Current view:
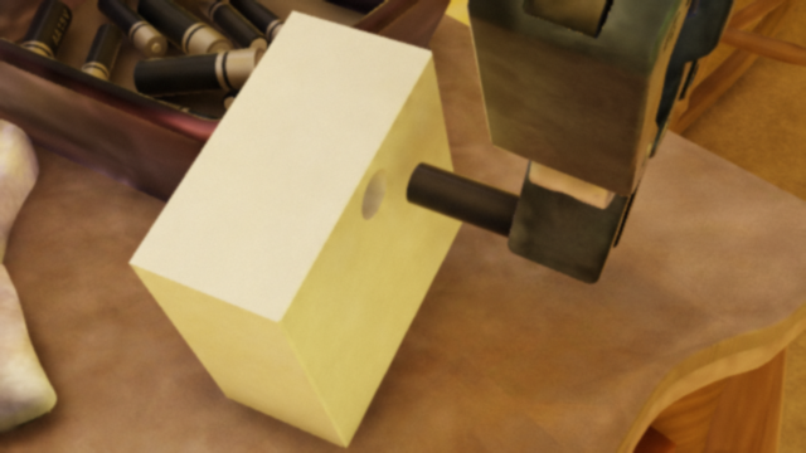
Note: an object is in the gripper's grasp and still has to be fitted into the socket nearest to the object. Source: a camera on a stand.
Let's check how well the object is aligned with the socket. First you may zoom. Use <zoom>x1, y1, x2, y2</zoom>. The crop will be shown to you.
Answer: <zoom>280, 80, 500, 300</zoom>
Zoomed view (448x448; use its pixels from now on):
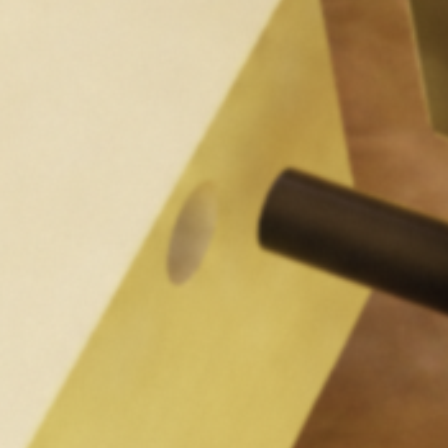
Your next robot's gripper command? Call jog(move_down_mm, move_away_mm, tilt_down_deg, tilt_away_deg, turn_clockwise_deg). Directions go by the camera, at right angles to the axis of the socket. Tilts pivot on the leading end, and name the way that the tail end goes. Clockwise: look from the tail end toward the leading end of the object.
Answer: jog(5.8, -1.4, -1, -2, 0)
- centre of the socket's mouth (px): (193, 233)
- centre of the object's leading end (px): (273, 207)
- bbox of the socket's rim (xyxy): [167, 180, 218, 285]
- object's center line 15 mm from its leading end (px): (393, 249)
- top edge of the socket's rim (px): (210, 180)
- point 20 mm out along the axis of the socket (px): (350, 287)
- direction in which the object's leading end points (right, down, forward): [-0.90, -0.33, 0.29]
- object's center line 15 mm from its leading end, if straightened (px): (393, 247)
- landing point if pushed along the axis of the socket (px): (213, 186)
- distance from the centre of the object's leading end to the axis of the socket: 6.0 mm
